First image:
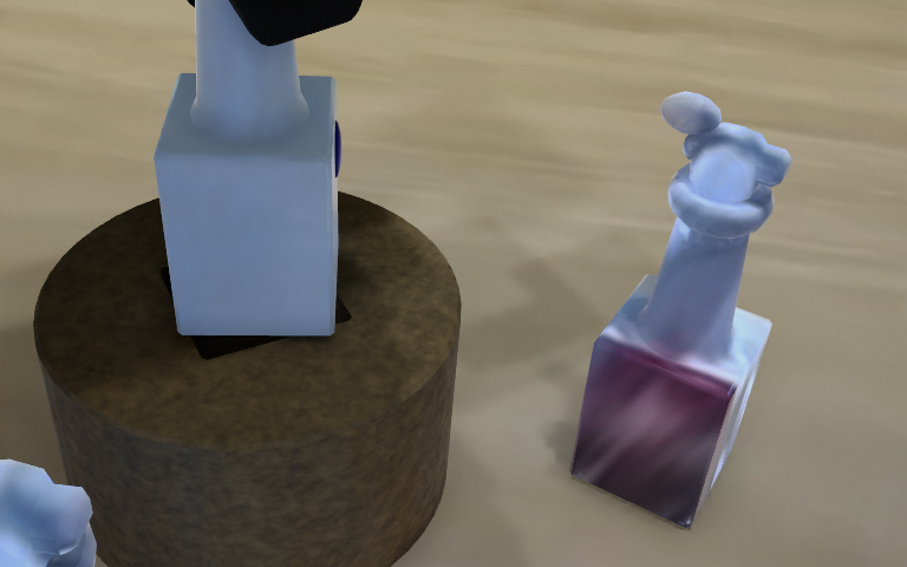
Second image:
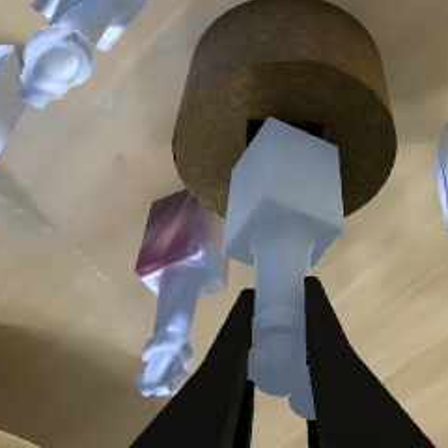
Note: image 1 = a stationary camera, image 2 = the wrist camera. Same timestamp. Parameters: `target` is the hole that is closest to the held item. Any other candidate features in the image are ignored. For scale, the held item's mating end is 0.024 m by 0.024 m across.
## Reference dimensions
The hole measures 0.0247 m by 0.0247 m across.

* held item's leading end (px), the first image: [262, 289]
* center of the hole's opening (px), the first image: [253, 293]
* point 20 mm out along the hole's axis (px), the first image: [247, 190]
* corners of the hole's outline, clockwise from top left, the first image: [156, 268], [296, 235], [353, 319], [202, 361]
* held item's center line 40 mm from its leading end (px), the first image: [247, 68]
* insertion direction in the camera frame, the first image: [-0.07, 0.78, 0.62]
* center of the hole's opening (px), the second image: [285, 152]
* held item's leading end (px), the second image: [284, 157]
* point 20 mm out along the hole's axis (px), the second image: [284, 201]
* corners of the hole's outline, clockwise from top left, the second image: [247, 118], [330, 123], [321, 185], [242, 181]
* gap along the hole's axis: 0 mm
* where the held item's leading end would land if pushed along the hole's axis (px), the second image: [284, 156]
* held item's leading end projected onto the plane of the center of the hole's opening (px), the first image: [262, 291]
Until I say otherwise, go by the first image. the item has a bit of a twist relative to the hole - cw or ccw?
cw
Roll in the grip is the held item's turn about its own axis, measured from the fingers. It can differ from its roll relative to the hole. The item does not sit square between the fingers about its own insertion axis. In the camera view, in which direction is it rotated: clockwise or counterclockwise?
Clockwise
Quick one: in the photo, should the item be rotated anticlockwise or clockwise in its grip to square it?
It should be rotated anticlockwise in its grip.
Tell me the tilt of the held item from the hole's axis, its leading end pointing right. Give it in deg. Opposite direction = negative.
1
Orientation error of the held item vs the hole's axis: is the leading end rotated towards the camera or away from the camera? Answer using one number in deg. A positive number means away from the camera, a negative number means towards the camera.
1
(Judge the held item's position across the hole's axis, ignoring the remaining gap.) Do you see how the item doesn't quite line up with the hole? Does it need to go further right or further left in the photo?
It needs to go further left.
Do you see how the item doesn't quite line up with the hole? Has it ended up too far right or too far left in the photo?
It's ended up too far right.
